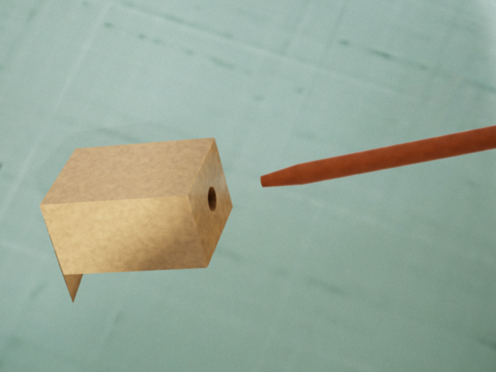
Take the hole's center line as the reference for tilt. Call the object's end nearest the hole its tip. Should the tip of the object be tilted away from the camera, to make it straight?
Yes

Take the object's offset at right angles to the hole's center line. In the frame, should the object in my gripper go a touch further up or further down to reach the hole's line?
down

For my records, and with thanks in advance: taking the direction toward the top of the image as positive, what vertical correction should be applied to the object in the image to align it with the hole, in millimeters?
-4.2 mm

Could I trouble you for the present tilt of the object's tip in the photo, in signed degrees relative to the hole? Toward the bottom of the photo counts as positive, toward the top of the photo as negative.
+7°

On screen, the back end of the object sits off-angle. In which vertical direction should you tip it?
Down

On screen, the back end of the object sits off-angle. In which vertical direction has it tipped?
Up
